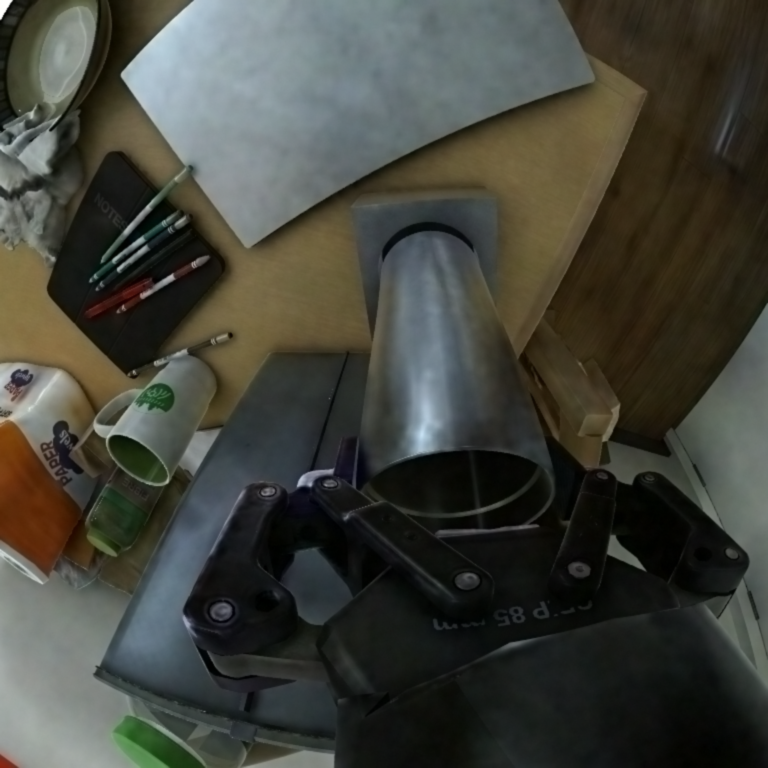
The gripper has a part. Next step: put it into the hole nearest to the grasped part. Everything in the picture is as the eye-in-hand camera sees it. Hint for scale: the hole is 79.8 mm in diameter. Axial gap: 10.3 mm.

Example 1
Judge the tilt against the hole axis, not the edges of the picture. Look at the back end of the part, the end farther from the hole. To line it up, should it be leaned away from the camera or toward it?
Toward it
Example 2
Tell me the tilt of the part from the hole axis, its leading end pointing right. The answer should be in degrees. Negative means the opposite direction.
-2
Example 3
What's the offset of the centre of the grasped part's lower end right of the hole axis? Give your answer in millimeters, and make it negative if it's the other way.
0.8
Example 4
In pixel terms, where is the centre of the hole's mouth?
[429, 271]
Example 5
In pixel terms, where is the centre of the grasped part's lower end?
[430, 275]
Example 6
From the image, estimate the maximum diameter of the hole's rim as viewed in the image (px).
101 px
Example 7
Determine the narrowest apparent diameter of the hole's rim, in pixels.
93 px
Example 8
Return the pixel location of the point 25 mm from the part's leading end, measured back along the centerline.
[432, 291]
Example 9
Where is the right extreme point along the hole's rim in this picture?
[479, 268]
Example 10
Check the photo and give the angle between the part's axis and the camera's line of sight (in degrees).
27 degrees
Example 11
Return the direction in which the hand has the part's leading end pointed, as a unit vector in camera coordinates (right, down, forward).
[0.04, -0.69, 0.72]
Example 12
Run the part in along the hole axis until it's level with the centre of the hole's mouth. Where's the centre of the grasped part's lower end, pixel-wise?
[430, 270]
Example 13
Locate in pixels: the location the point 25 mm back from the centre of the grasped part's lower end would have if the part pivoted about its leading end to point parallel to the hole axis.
[431, 288]
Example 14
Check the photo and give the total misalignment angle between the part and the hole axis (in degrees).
6 degrees
